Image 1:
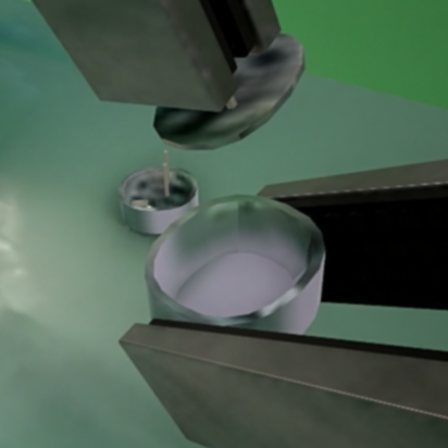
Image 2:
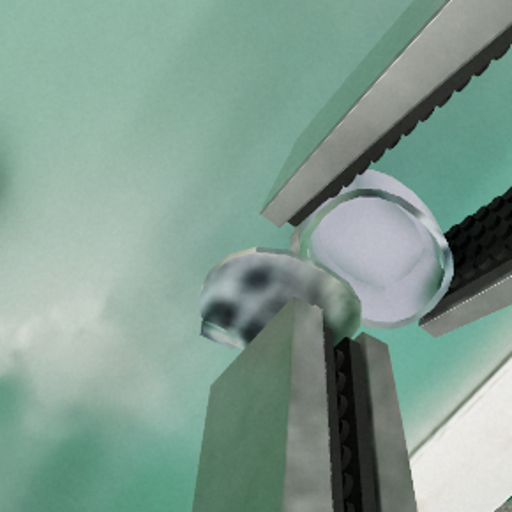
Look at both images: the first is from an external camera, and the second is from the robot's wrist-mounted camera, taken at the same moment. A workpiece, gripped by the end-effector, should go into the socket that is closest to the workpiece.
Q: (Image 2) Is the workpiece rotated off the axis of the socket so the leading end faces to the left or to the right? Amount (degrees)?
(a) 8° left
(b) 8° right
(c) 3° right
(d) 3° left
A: c
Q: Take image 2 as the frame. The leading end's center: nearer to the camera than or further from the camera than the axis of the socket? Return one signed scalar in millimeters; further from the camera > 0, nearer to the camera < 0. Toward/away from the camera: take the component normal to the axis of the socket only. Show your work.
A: Image 2: leading end at (280, 306), socket at (378, 261)
Image 1: leading end at (227, 92), socket at (232, 256)
Let g be the gap along the axis, d the offset away from image 2's camera, and s the offset to the right in image 2
s ≈ -16.0 mm
In image 2 it looks 2.4 mm out along the axis: 0.39 g + 0.91 d + 0.15 s = 2.4
In image 1 it looks 24.8 mm out along the axis: 0.66 g - 0.15 d - 0.74 s = 24.8
Solving: g = 19.0 mm, d = -2.9 mm
Answer: -2.9
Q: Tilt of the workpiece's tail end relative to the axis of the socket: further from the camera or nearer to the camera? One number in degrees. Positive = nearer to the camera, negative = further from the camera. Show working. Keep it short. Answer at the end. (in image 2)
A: If it were straight, the workpiece would be seen about 26° from end-on
It's seen about 44° from end-on
Its tail end leans 44 - 26 = 18° further from the camera, so its leading end points nearer to the camera
Answer: -18
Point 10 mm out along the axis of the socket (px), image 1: (231, 211)
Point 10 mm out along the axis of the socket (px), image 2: (385, 285)
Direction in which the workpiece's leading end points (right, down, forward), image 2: [0.02, -0.78, 0.63]
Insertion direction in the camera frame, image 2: [0.02, -0.53, 0.85]
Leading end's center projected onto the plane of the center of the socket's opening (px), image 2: (281, 257)
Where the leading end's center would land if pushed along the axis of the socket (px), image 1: (229, 183)
